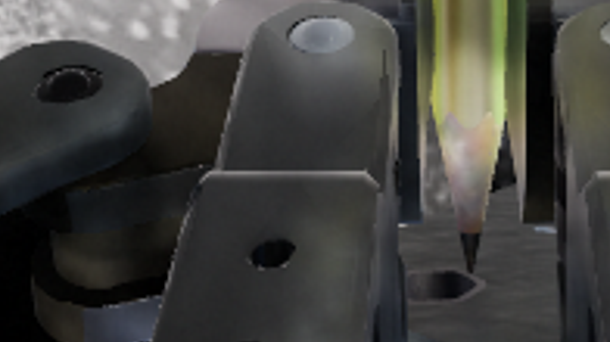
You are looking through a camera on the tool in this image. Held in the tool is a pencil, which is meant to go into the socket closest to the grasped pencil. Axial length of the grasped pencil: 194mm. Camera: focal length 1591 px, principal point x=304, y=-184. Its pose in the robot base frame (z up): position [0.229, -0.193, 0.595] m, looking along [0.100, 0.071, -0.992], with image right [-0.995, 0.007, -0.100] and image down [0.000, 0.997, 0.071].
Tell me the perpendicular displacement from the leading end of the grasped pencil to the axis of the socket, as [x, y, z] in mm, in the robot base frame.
[3.7, 0.2, 3.2]

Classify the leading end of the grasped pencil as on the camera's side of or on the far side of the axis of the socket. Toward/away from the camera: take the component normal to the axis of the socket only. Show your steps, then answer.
Leading end at x=470, y=272, socket at x=434, y=285
Gap along the axis ≈ 0.1 mm
Pushed straight in, it lands at x=470, y=273
Its miss has a component of 10.9 px away from the camera
Scale that way ≈ 3.52 px/mm
Offset = 10.9 / 3.52 = 3.1 mm
=> far side

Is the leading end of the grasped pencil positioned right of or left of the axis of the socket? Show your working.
Leading end at x=470, y=272, socket at x=434, y=285
Gap along the axis ≈ 0.1 mm
Pushed straight in, it lands at x=470, y=273
Its miss has a component of 37.0 px right
Scale that way ≈ 9.81 px/mm
Offset = 37.0 / 9.81 = 3.8 mm
=> right

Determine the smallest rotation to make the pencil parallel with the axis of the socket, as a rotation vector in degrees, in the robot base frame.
[0, 0, 3]

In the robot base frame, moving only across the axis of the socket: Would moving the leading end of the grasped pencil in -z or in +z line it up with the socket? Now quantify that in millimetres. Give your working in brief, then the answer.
Move right ≈ -3.8 mm, along [-1.00, -0.06, -0.03]
Move away from the camera ≈ -3.1 mm, along [0.03, 0.00, -1.00]
z: -3.8 × -0.03 + -3.1 × -1.0 = 3.2 mm
=> +z, 3.2 mm

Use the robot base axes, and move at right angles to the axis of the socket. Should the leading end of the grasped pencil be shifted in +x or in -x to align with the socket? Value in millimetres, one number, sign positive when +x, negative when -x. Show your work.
Move right ≈ -3.8 mm, along [-1.00, -0.06, -0.03]
Move away from the camera ≈ -3.1 mm, along [0.03, 0.00, -1.00]
x: -3.8 × -1.0 + -3.1 × 0.03 = 3.7 mm
=> 3.7

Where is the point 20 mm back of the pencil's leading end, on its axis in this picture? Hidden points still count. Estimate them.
x=469, y=81

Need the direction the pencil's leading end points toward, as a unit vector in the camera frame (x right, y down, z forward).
[0.01, 1.00, 0.07]
